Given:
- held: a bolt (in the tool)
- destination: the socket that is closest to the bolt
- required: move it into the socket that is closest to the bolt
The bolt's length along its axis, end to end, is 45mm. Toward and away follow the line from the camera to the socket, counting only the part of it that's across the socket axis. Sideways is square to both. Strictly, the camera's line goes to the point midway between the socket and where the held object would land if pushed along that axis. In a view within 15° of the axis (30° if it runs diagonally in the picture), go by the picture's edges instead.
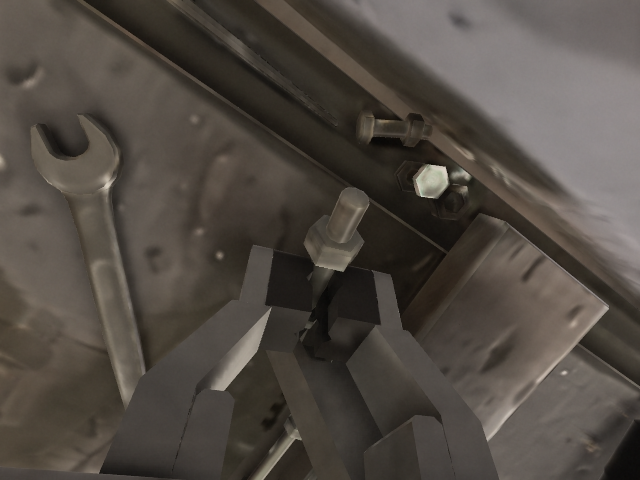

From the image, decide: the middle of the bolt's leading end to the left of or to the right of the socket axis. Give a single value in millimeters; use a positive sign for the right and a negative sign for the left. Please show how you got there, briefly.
Leading end at (300, 310), socket at (321, 342)
Gap along the axis ≈ 7.1 mm
Pushed straight in, it lands at (294, 323)
Its miss has a component of 32.5 px to the left
Scale that way ≈ 3.35 px/mm
Offset = 32.5 / 3.35 = 9.7 mm
Final answer: -9.7

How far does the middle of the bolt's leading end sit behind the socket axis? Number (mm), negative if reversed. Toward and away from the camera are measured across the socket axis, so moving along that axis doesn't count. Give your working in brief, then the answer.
Leading end at (300, 310), socket at (321, 342)
Gap along the axis ≈ 7.1 mm
Pushed straight in, it lands at (294, 323)
Its miss has a component of 3.2 px away from the viewer
Scale that way ≈ 2.91 px/mm
Offset = 3.2 / 2.91 = 1.1 mm
Final answer: +1.1

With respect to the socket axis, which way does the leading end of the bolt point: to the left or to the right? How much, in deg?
left, 1°

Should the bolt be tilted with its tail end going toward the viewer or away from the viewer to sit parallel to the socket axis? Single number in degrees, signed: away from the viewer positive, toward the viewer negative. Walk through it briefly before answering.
If it were straight, the bolt would be seen about 35° from end-on
It's seen about 32° from end-on
Its tail end leans 35 - 32 = 3° toward the viewer, so its leading end points away from the viewer
Final answer: +3

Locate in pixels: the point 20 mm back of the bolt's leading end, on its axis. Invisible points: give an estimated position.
(319, 270)

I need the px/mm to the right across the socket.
3.4

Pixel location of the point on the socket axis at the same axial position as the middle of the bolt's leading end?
(328, 330)
